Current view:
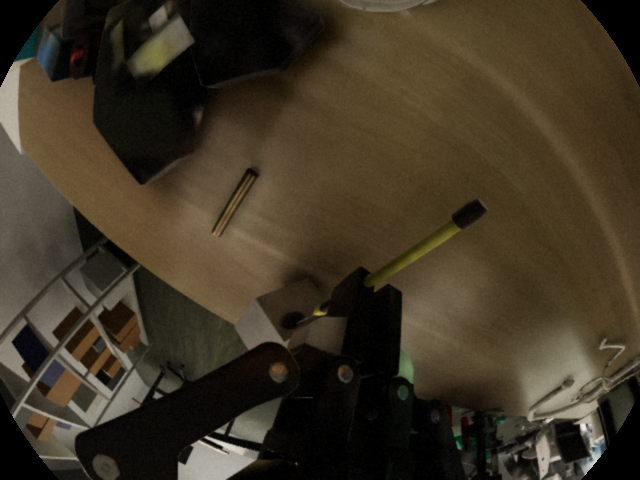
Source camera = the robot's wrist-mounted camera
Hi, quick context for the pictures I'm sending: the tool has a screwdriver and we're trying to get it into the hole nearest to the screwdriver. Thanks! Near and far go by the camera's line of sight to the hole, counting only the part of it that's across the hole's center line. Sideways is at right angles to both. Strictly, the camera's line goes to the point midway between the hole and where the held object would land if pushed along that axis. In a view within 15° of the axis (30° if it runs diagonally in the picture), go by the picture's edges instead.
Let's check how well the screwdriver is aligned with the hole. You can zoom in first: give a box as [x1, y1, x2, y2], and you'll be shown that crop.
[250, 250, 350, 350]
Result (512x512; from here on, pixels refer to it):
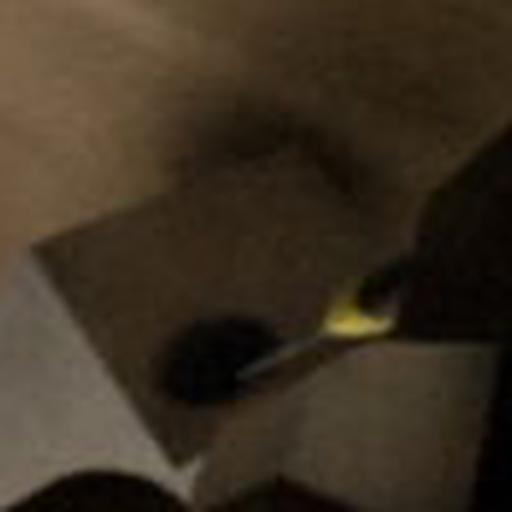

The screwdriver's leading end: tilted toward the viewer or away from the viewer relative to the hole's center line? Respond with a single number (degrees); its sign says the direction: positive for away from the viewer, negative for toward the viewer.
10

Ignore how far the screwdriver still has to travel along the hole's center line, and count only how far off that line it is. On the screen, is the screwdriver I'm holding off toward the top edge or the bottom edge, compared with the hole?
bottom

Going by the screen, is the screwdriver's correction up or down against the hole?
The correction is up on the screen.

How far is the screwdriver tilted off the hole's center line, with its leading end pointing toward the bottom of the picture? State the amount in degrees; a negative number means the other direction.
-6

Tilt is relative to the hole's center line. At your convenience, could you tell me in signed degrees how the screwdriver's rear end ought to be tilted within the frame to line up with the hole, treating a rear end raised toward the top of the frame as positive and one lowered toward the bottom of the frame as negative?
+6°

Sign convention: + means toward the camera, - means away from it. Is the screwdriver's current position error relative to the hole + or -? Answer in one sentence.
The error is +.

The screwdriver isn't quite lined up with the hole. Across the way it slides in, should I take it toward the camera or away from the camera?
away
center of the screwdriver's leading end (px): (233, 378)
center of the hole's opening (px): (219, 361)
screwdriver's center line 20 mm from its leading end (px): (318, 332)
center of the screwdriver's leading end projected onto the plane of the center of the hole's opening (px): (207, 401)
